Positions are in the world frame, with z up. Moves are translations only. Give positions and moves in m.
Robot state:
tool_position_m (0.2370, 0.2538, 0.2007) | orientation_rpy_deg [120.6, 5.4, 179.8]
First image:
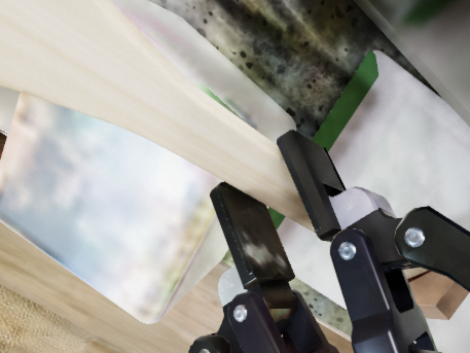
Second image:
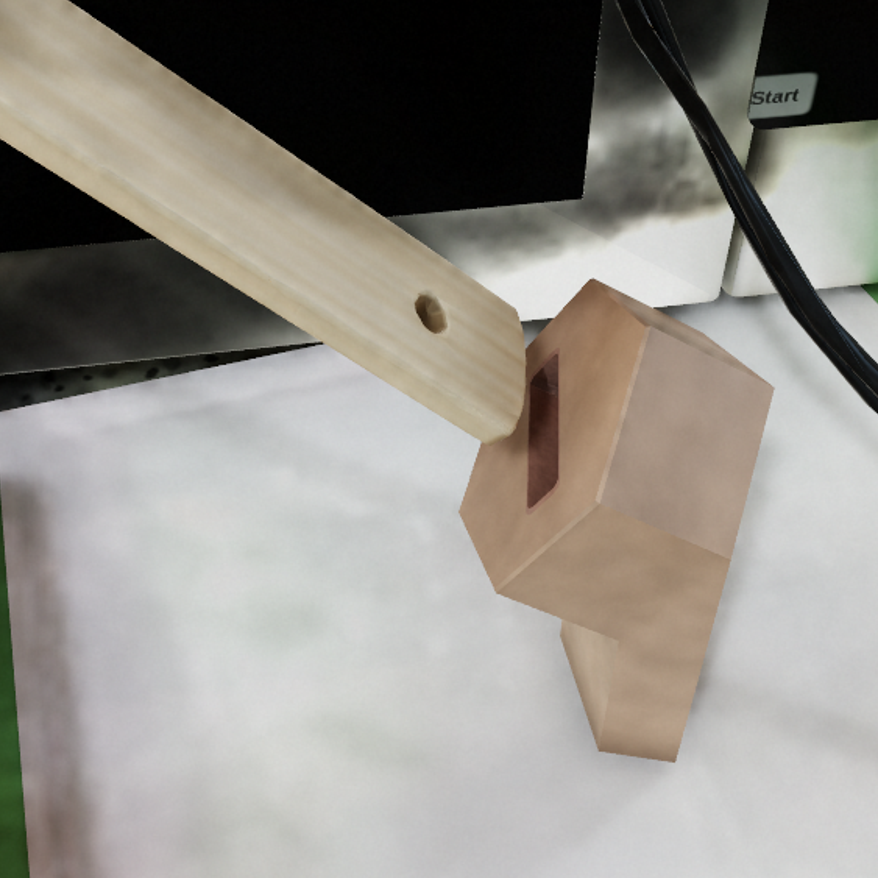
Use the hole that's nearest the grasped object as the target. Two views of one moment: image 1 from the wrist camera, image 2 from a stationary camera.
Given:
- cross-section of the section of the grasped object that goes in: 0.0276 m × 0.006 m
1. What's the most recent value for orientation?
[120.6, 5.4, 179.8]
